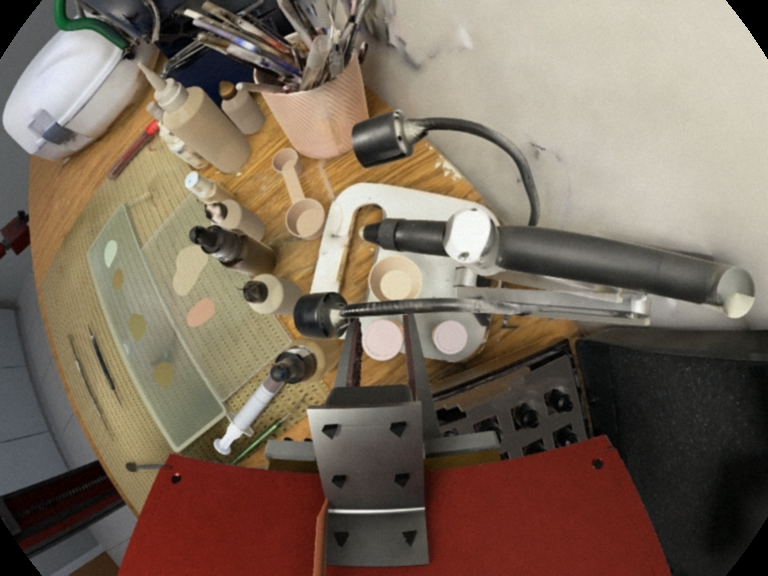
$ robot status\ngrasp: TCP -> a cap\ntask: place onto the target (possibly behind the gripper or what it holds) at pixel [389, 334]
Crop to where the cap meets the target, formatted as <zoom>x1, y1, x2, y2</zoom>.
<zoom>330, 290, 430, 390</zoom>
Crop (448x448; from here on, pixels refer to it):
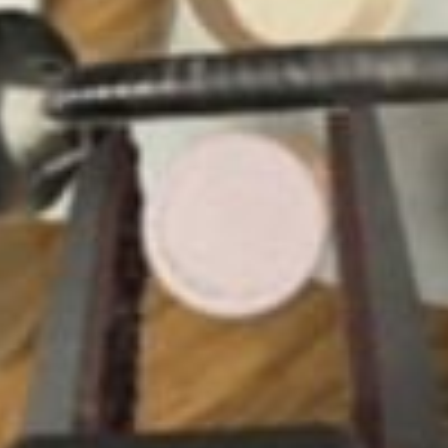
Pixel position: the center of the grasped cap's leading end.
(236, 225)
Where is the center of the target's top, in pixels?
(265, 199)
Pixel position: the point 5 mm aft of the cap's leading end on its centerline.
(233, 223)
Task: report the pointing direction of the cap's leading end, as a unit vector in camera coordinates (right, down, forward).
[0.06, 0.24, 0.97]
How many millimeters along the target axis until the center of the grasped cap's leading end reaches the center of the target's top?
Unclear when looking along the axis: about 29 to 51 mm. A side view would help.
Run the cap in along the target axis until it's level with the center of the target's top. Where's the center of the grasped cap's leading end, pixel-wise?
(250, 210)
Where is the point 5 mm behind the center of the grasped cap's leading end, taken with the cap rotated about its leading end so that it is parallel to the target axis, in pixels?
(233, 228)
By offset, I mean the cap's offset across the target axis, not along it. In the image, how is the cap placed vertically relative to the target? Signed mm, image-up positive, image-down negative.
-2 mm
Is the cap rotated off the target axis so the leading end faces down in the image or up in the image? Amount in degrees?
Can't tell exactly from this view: somewhere between 15 deg up and 13 deg down. A closer look or another angle would help.
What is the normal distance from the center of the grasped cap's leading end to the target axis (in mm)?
3 mm
